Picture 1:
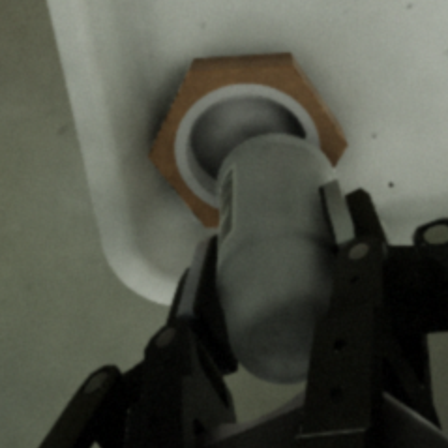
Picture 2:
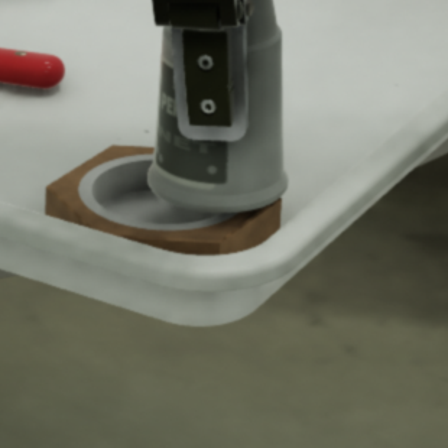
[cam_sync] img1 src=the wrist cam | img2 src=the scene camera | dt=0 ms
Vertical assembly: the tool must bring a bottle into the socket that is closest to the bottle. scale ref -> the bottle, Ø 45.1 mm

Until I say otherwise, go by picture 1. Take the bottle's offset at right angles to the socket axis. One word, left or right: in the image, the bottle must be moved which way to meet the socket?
left
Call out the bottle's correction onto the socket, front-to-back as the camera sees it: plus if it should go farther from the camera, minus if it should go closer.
-13.3 mm
